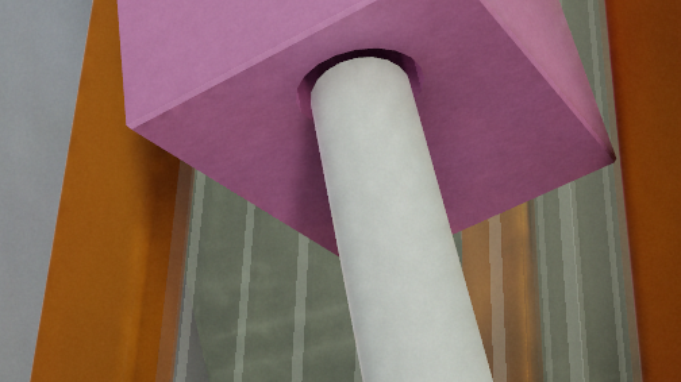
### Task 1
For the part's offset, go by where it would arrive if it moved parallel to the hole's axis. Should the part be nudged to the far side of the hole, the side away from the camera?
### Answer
Yes
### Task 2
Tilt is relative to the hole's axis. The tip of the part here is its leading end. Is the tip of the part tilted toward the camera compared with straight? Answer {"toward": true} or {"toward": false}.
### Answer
{"toward": false}
